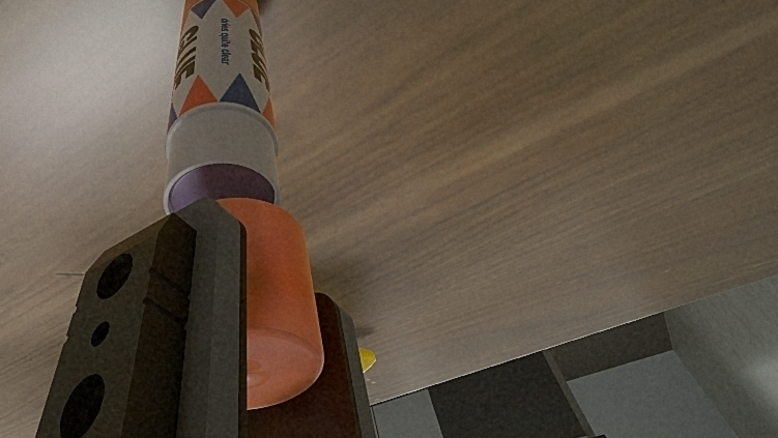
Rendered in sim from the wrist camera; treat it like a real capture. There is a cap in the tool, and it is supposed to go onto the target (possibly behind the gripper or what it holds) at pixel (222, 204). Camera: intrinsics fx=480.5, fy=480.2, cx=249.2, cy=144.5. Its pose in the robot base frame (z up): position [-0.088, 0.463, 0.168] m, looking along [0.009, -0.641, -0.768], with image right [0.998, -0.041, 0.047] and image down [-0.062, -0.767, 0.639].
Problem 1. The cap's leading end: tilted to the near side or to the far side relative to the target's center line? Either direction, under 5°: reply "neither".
neither
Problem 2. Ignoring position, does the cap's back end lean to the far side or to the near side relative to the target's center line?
near side
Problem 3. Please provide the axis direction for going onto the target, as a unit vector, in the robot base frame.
[0.00, 0.00, -1.00]
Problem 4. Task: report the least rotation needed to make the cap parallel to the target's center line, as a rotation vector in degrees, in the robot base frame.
[2, 0, 0]
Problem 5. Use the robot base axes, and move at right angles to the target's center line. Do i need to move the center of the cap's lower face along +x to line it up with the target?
no
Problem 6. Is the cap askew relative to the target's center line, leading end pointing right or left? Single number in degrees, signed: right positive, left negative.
0
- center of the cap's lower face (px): [235, 247]
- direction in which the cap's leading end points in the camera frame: [-0.05, -0.61, 0.79]
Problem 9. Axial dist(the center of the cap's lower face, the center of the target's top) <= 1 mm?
no
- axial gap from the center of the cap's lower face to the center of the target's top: 11.4 mm
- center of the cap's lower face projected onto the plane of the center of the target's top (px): [234, 204]
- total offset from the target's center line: 2.5 mm
